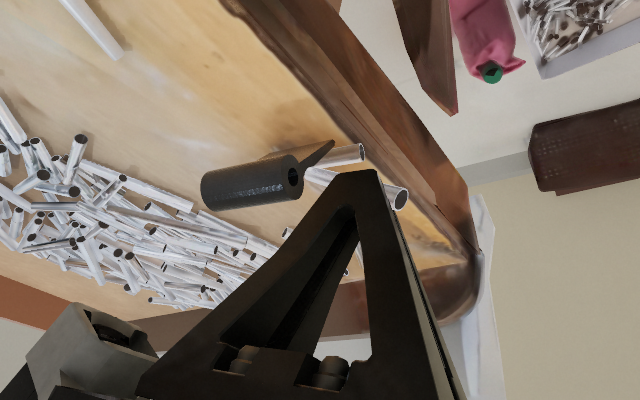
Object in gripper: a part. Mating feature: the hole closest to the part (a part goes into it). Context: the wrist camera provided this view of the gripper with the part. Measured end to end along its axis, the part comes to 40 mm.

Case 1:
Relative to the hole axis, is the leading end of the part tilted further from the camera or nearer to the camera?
further
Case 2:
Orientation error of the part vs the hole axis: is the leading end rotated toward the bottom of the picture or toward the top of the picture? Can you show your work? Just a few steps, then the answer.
Leading end at [310, 173]
30 mm back along its center line: [375, 192]
If it were straight, that would be at [388, 159]
The difference has a component of 29.1 px toward the bottom of the picture
At about 3.02 px/mm, that's 29.1 / 3.02 = 9.6 mm
Its tail end leans asin(9.6 / 30) = 19° that way, so its leading end points toward the top of the picture
Final answer: up
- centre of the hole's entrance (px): [293, 177]
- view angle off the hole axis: 62°
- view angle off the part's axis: 46°
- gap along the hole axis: 7.7 mm
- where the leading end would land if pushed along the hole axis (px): [292, 176]
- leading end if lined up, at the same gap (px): [310, 173]
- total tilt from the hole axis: 28°
